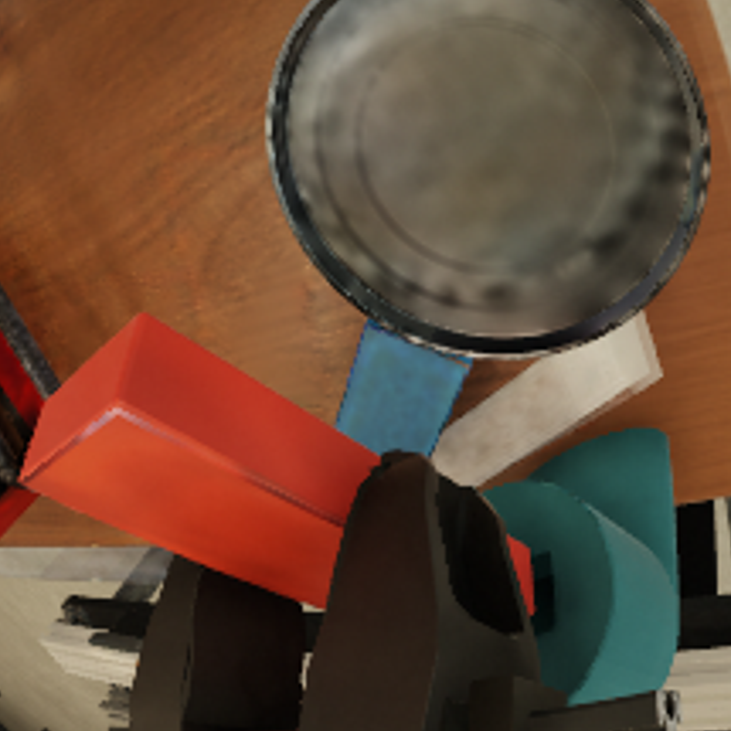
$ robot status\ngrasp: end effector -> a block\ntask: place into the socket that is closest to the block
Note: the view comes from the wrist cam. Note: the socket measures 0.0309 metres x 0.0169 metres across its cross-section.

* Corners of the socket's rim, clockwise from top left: [436, 587], [551, 549], [556, 629], [434, 658]
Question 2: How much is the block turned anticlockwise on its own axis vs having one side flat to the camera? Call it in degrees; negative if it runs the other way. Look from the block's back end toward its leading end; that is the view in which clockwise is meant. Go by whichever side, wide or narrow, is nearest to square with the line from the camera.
33
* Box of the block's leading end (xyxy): [416, 546, 536, 644]
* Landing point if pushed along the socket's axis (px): [492, 606]
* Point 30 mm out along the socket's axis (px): [394, 567]
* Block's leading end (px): [472, 598]
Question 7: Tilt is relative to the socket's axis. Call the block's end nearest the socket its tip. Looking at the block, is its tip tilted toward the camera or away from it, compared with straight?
away
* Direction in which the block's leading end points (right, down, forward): [0.74, 0.45, 0.50]
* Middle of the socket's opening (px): [491, 607]
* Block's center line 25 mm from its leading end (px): [396, 563]
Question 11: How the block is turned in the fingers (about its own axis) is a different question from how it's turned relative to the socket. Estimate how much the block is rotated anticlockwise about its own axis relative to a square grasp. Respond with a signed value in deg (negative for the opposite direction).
0
